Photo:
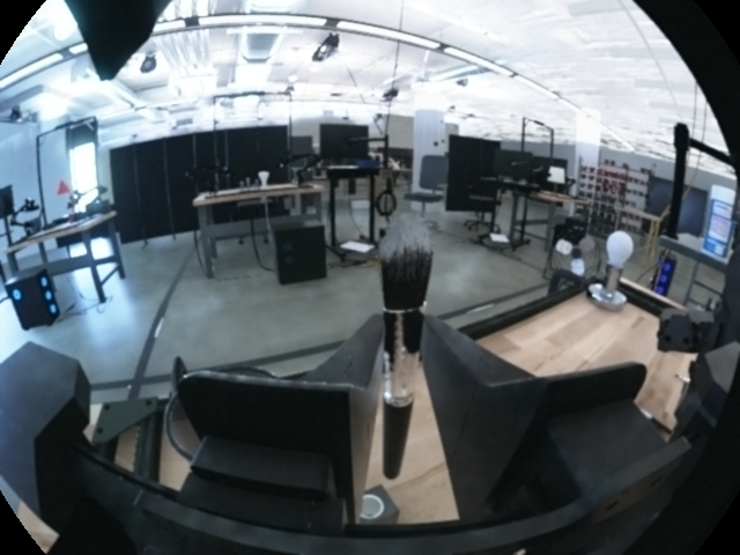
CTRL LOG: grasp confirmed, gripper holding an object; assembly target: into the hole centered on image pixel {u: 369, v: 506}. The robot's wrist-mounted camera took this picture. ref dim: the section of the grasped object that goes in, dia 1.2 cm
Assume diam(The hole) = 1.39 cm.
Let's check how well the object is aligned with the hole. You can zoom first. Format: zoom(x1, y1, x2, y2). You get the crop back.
zoom(340, 420, 460, 540)
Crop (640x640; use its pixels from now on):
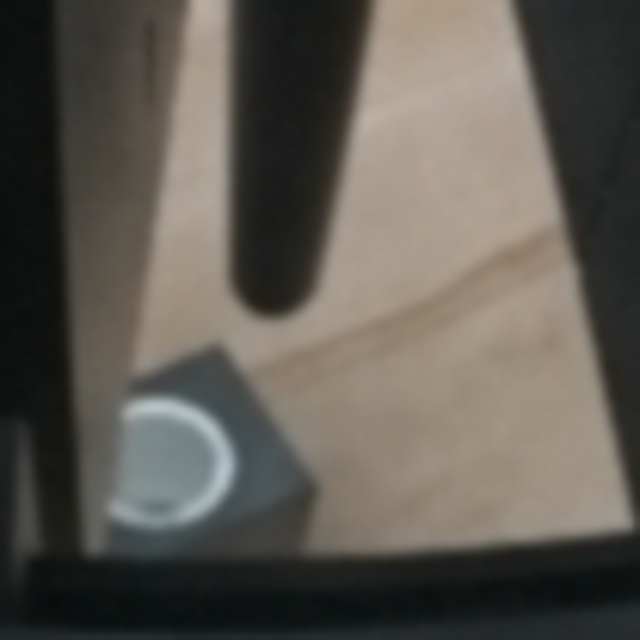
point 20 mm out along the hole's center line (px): (158, 393)
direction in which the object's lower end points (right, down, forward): [0.00, 0.92, 0.39]
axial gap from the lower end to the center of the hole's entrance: 12.9 mm
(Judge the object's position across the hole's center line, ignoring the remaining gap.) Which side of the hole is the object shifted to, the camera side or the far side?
The far side, 17.3 mm.
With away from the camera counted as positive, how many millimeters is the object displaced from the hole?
17.3 mm
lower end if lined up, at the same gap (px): (157, 419)
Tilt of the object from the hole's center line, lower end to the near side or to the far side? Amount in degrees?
1 deg to the far side
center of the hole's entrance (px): (156, 462)
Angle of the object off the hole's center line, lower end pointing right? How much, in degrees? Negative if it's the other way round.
+1
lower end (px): (272, 296)
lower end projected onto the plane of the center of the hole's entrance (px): (265, 345)
